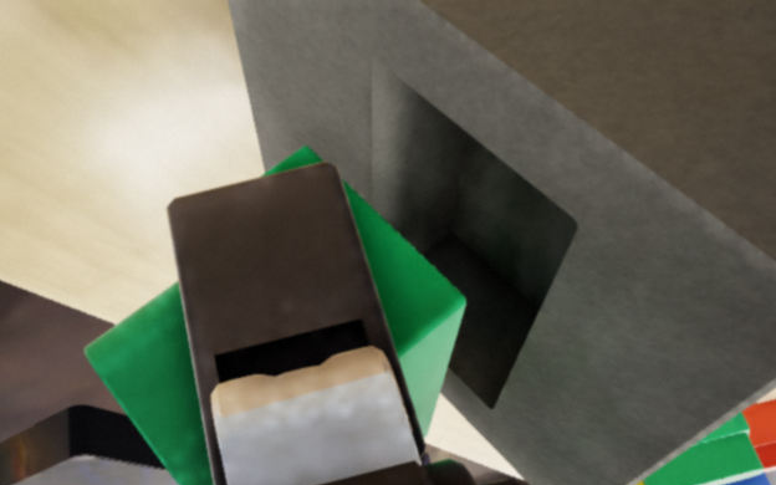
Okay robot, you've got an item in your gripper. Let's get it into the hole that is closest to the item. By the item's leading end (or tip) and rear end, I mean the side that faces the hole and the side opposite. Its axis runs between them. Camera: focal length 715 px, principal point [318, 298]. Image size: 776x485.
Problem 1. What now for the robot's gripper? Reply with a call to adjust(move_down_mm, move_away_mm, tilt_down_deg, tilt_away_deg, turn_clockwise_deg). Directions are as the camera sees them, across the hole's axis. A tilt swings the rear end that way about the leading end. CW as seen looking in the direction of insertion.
adjust(0.4, -3.1, 0, -1, -1)

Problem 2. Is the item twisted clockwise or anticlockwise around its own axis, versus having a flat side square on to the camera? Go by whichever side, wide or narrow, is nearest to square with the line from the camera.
anticlockwise
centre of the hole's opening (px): [443, 267]
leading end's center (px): [377, 316]
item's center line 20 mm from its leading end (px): [283, 391]
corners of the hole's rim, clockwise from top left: [371, 55], [580, 223], [492, 411], [372, 291]
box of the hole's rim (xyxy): [371, 55, 580, 411]
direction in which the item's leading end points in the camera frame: [0.77, -0.59, 0.23]
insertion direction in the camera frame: [0.77, -0.59, 0.25]
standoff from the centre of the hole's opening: 13.4 mm
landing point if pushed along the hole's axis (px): [436, 270]
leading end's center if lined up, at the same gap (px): [383, 315]
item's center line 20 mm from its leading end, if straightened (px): [283, 391]
